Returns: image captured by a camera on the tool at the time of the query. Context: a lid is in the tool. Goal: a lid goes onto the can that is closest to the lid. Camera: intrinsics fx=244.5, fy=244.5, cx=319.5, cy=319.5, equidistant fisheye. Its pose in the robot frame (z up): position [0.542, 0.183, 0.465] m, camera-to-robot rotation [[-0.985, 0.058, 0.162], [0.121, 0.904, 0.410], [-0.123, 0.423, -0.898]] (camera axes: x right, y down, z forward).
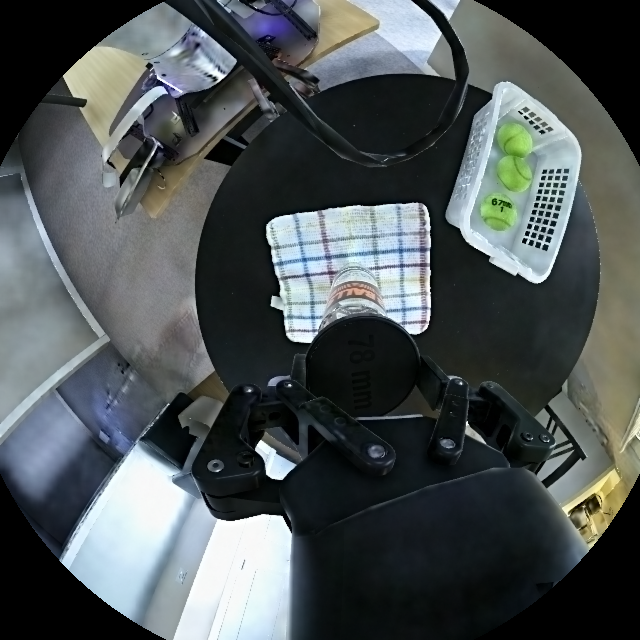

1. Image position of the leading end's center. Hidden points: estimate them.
(361, 369)

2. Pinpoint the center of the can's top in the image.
(355, 340)

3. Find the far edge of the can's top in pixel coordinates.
(356, 371)

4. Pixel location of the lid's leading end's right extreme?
(416, 363)

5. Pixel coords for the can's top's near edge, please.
(354, 304)

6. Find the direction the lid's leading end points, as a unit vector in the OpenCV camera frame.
[-0.01, -0.26, 0.96]

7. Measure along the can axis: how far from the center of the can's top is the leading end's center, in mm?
72 mm

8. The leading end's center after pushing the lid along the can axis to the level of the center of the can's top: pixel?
(359, 322)

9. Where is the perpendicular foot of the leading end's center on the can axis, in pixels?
(355, 389)

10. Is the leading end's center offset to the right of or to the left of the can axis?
right

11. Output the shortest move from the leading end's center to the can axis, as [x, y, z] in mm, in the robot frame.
[5.2, 18.5, 0.0]

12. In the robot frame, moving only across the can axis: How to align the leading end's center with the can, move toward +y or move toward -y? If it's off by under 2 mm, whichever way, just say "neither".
+y

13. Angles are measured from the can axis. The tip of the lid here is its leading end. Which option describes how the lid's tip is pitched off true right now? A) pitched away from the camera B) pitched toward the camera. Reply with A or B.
A

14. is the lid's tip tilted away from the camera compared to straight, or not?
yes

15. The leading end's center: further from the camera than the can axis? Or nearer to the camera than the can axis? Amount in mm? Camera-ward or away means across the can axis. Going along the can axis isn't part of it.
19 mm nearer

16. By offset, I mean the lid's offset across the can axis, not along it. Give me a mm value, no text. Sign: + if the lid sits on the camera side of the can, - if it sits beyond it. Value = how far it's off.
19

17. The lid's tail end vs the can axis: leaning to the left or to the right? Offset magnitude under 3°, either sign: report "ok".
right

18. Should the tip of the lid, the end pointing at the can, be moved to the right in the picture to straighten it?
Yes

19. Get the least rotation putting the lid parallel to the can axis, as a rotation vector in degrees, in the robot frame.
[-9, 9, 0]

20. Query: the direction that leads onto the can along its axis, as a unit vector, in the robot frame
[0.00, 0.00, -1.00]

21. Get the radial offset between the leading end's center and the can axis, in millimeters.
19
